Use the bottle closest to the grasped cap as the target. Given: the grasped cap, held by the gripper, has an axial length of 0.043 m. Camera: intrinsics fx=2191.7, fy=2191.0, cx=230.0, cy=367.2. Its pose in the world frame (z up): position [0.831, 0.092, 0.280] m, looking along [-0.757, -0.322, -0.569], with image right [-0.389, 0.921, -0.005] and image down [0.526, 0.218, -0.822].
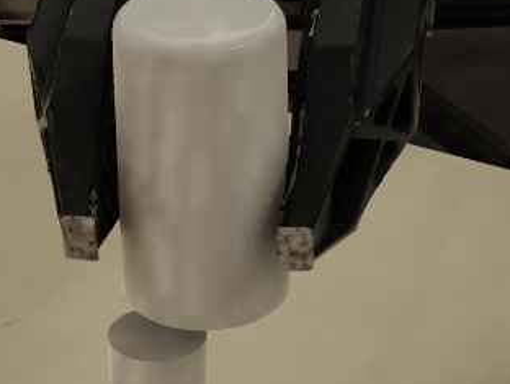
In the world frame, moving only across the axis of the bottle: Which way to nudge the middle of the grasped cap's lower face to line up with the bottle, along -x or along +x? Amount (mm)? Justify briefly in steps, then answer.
Move right ≈ -7.3 mm, along [-0.42, 0.91, 0.00]
Move to the far side ≈ 0.3 mm, along [-0.91, -0.42, 0.00]
x: -7.3 × -0.42 + 0.3 × -0.91 = 2.8 mm
So: +x, 2.8 mm

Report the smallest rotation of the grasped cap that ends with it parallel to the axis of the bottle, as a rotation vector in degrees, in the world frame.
[-1, 0, 0]

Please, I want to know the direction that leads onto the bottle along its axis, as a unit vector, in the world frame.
[0.00, 0.00, -1.00]

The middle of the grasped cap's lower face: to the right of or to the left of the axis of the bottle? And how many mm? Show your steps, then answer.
Leading end at [207, 285], bottle at [157, 329]
Gap along the axis ≈ 7.5 mm
Pushed straight on, it lands at [207, 329]
Its miss has a component of 50.4 px right
Scale that way ≈ 6.92 px/mm
Offset = 50.4 / 6.92 = 7.3 mm
So: right, 7.3 mm

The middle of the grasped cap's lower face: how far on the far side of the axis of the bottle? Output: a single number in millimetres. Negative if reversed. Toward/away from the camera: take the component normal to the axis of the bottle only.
-0.3

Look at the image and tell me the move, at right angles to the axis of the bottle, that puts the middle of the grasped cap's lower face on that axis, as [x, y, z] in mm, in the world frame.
[2.7, -6.8, 0.0]

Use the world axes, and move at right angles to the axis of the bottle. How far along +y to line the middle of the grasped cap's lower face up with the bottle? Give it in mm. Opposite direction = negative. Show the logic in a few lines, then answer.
Move right ≈ -7.3 mm, along [-0.42, 0.91, 0.00]
Move to the far side ≈ 0.3 mm, along [-0.91, -0.42, 0.00]
y: -7.3 × 0.91 + 0.3 × -0.42 = -6.8 mm
So: -6.8
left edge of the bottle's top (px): [106, 330]
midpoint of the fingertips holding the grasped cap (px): [189, 241]
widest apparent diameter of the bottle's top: 99 px
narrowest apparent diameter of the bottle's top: 54 px
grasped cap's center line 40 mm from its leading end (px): [199, 29]
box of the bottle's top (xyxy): [107, 301, 206, 357]
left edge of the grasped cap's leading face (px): [122, 288]
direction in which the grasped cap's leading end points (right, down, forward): [0.02, 0.83, 0.56]
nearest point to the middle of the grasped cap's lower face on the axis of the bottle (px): [155, 285]
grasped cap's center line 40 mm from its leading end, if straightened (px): [203, 30]
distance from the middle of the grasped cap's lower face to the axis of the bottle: 7.3 mm
